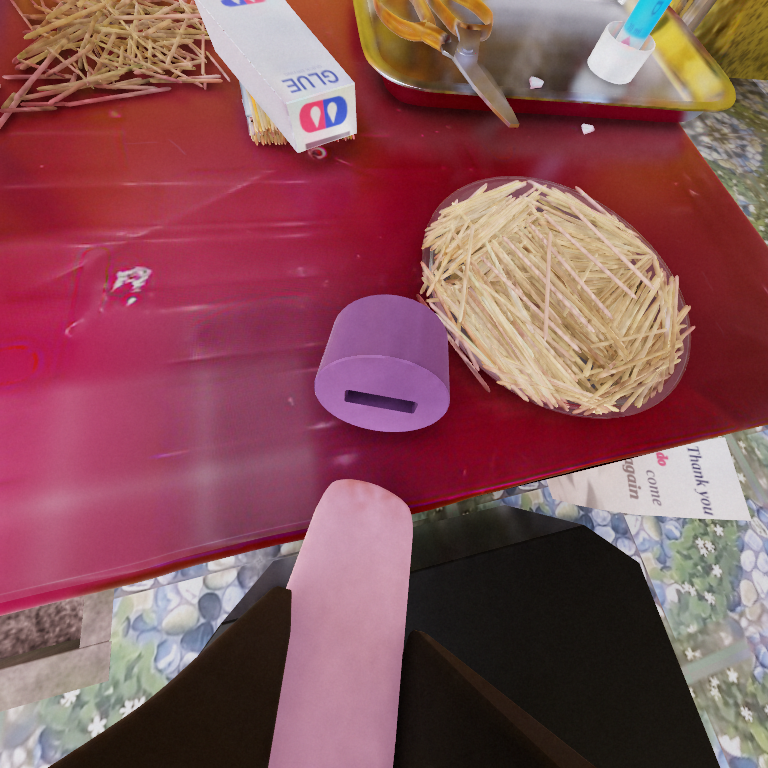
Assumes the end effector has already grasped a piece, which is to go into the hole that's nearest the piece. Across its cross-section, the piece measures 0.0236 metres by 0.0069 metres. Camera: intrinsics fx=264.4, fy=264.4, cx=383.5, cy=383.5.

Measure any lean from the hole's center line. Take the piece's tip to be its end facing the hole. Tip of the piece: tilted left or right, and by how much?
Right by 4°

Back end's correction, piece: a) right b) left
a

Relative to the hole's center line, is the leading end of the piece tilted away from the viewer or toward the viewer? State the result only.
Away

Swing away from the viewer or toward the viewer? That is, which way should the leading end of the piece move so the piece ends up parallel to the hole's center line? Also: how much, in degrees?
14 degrees toward

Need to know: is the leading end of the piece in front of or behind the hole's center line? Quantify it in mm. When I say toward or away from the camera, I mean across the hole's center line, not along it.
3 mm in front

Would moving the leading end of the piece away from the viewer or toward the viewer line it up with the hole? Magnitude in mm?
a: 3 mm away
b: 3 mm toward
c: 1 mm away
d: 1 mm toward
a

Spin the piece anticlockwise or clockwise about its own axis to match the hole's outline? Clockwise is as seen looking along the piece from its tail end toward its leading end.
Anticlockwise

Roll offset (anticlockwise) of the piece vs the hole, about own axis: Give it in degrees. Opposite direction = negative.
-11

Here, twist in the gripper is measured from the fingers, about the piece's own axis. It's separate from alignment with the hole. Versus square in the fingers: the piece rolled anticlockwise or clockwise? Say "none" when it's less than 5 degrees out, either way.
none
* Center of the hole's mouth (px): (380, 402)
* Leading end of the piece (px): (371, 488)
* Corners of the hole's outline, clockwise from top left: (344, 389), (419, 402), (413, 413), (344, 401)
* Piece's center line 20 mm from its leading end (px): (351, 578)
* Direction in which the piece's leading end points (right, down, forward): [0.17, -0.63, 0.76]
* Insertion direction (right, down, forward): [0.12, -0.80, 0.58]

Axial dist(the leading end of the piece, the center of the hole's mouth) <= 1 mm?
No
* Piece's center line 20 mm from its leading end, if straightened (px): (358, 582)
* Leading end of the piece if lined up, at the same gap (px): (367, 490)
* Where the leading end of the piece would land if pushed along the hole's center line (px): (384, 398)
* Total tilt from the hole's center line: 15 degrees
